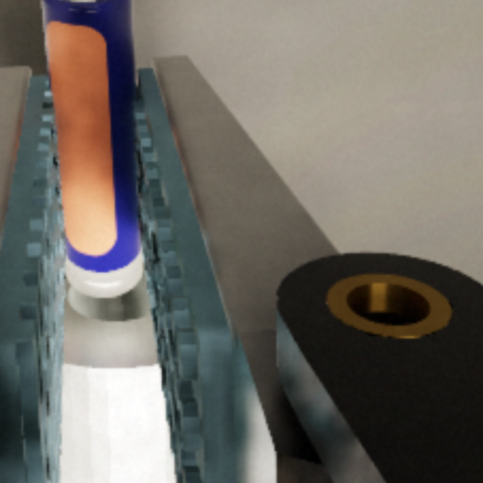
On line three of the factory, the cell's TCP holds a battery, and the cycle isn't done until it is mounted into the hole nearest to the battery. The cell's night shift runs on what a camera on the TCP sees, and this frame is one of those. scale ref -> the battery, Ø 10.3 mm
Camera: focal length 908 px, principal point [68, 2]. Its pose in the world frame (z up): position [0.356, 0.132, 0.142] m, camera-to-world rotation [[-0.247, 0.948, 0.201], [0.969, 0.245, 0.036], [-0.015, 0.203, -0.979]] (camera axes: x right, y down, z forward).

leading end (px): [104, 277]
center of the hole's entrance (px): [117, 294]
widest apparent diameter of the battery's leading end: 75 px
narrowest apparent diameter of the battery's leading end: 55 px
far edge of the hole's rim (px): [115, 269]
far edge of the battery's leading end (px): [103, 250]
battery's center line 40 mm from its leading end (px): [88, 18]
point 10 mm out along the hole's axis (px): [114, 225]
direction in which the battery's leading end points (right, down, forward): [0.07, 0.88, 0.47]
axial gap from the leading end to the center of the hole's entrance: 3 mm
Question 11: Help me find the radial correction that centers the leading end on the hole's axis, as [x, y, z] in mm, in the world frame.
[-0.5, 1.5, -0.6]
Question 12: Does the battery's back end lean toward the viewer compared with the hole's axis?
yes
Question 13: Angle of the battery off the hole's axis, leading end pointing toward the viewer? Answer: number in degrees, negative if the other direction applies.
-16
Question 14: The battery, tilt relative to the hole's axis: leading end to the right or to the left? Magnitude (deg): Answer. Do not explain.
right, 1°
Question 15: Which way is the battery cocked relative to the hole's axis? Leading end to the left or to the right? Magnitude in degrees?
right, 1°
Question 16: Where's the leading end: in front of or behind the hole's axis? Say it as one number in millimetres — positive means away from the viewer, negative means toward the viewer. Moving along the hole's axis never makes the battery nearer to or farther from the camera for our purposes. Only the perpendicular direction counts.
-1
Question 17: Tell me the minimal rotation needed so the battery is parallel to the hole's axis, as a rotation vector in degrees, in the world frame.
[5, -16, -1]
